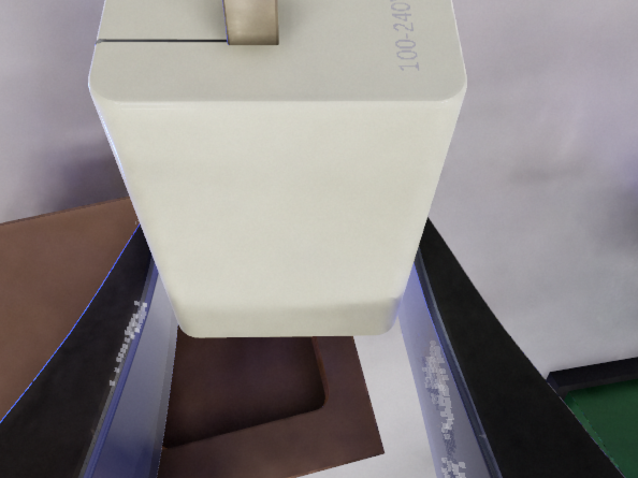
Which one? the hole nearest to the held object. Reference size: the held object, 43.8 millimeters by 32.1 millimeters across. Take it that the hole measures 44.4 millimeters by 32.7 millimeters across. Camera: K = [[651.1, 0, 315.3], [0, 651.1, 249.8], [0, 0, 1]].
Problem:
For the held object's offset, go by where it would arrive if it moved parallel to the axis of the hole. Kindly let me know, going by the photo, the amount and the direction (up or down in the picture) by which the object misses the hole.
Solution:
Up, 16 mm

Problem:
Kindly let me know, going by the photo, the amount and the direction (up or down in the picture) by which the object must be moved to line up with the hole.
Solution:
Down, 16 mm

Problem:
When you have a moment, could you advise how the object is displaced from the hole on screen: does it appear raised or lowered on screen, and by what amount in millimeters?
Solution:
Raised, 16 mm

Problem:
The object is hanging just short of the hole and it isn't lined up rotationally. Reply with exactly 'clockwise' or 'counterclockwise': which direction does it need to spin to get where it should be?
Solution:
counterclockwise

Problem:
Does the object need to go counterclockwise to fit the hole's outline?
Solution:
Yes

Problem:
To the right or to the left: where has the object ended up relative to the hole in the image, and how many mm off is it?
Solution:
To the right, 14 mm

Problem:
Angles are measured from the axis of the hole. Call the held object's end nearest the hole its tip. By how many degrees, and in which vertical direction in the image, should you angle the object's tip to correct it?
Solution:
14° up
